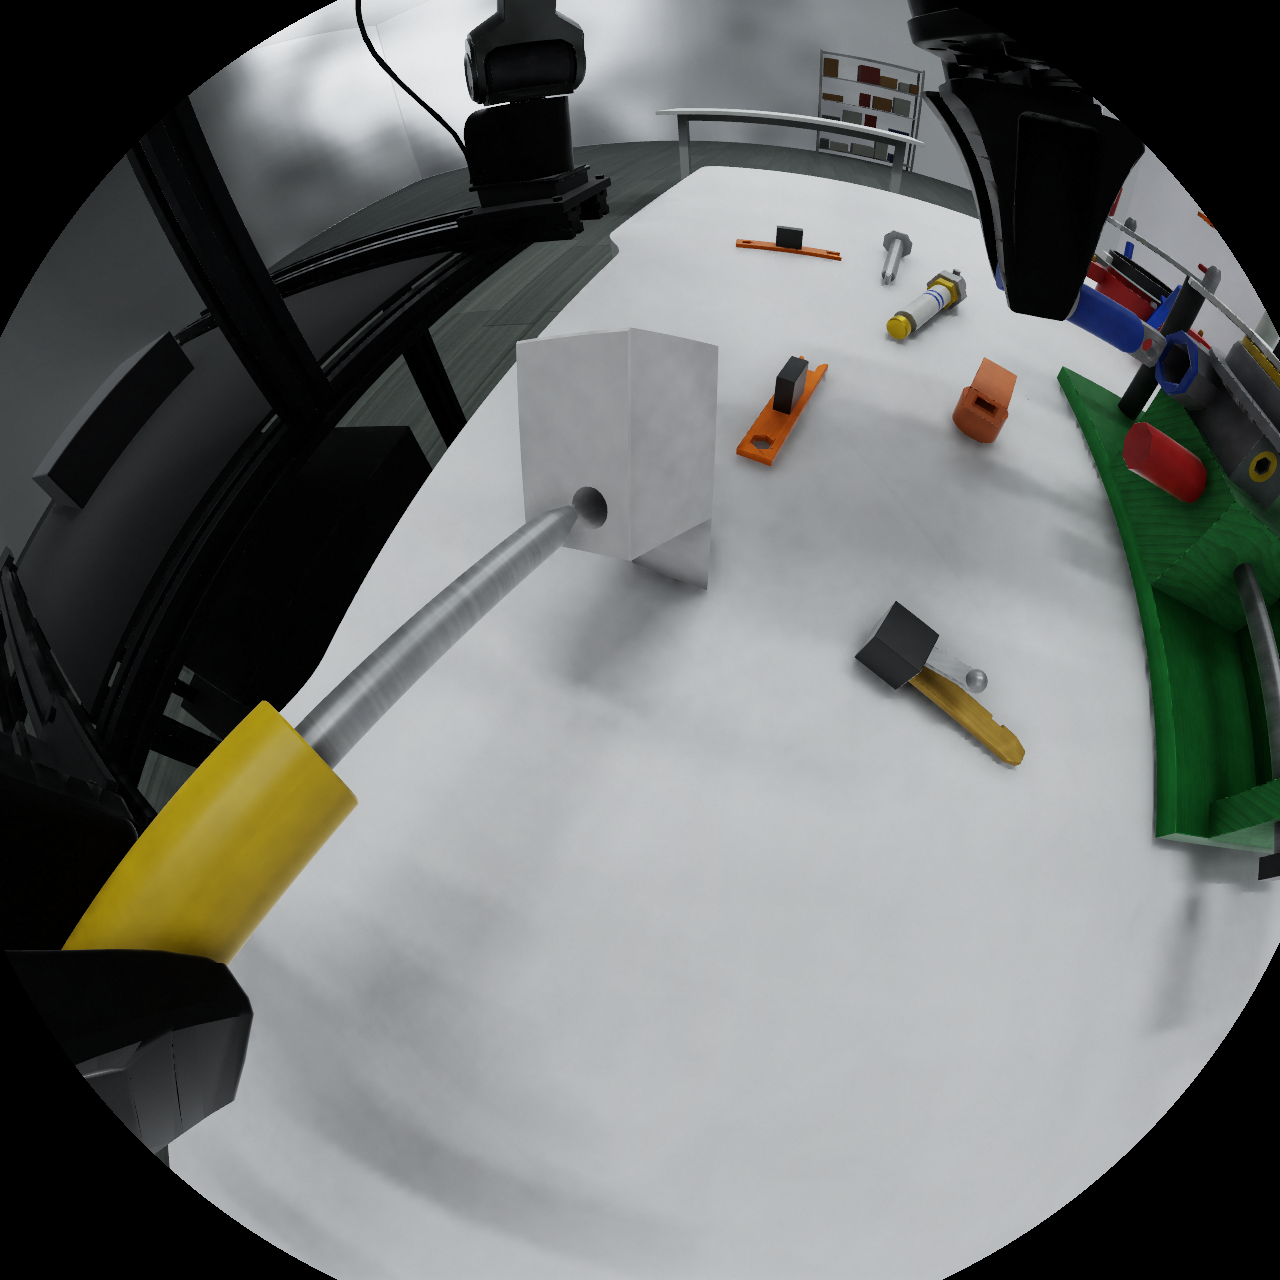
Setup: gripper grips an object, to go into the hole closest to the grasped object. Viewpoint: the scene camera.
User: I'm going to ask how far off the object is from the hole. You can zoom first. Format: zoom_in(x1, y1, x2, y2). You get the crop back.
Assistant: zoom_in(420, 430, 650, 660)
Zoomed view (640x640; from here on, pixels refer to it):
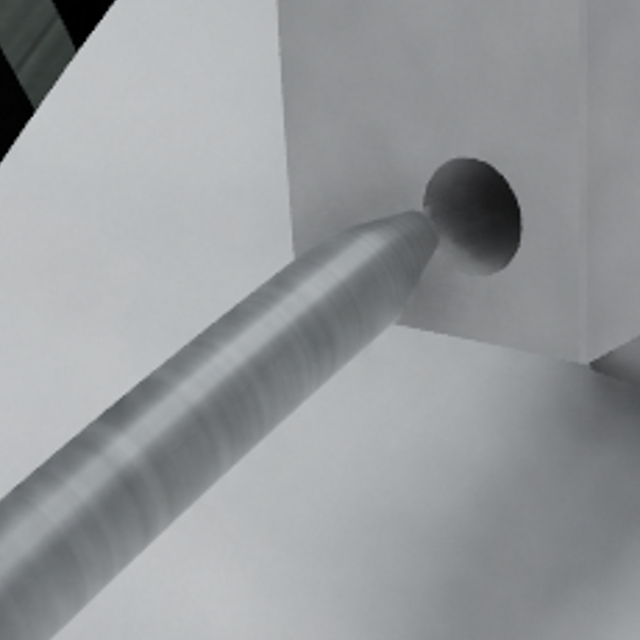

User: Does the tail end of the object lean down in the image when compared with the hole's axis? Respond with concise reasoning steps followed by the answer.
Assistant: Leading end at [421, 229]
20 mm back along its center line: [187, 424]
If it were straight, that would be at [151, 332]
The difference has a component of 98.9 px down in the image
At about 21.23 px/mm, that's 98.9 / 21.23 = 4.7 mm
Its tail end leans asin(4.7 / 20) = 14° that way, so its leading end points up in the image
Final answer: Yes

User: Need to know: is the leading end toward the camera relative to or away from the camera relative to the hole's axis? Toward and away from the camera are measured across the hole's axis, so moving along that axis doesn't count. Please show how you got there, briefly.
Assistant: Leading end at [421, 229], hole at [471, 217]
Gap along the axis ≈ 6.7 mm
Pushed straight in, it lands at [491, 204]
Its miss has a component of 23.5 px toward the camera
Scale that way ≈ 12.8 px/mm
Offset = 23.5 / 12.8 = 1.8 mm
Final answer: Toward

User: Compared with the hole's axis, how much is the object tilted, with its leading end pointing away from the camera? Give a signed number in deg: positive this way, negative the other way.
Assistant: -2
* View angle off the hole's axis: 40°
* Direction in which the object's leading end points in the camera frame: [0.47, -0.62, 0.63]
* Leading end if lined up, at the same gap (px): [401, 242]
